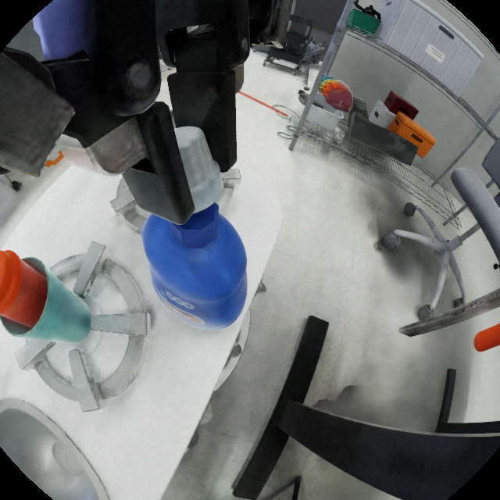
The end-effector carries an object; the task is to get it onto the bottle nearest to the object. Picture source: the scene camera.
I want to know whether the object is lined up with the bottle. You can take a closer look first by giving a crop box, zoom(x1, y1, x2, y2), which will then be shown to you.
zoom(150, 150, 270, 270)
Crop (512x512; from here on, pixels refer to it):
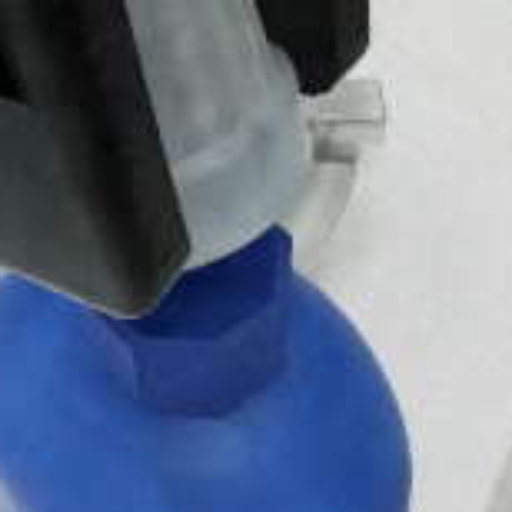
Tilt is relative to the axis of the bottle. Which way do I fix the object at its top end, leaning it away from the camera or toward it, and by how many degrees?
Toward the camera, 9.2°
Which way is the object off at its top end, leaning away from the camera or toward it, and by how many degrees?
Away from the camera, 9.2°
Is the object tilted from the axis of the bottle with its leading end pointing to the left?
No
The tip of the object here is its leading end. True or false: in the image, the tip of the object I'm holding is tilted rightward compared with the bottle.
True
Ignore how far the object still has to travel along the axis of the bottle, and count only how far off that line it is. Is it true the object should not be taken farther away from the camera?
Yes
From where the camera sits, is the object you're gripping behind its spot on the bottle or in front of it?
Behind
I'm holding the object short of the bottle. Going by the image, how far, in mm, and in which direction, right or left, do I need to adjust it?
1 mm, right
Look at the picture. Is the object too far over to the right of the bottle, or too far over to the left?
left
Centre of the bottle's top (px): (188, 263)
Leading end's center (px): (177, 182)
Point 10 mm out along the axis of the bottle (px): (186, 186)
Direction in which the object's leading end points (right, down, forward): [0.09, 0.57, 0.82]
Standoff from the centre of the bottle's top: 4 mm
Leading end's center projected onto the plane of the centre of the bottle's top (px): (178, 208)
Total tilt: 17.0 degrees
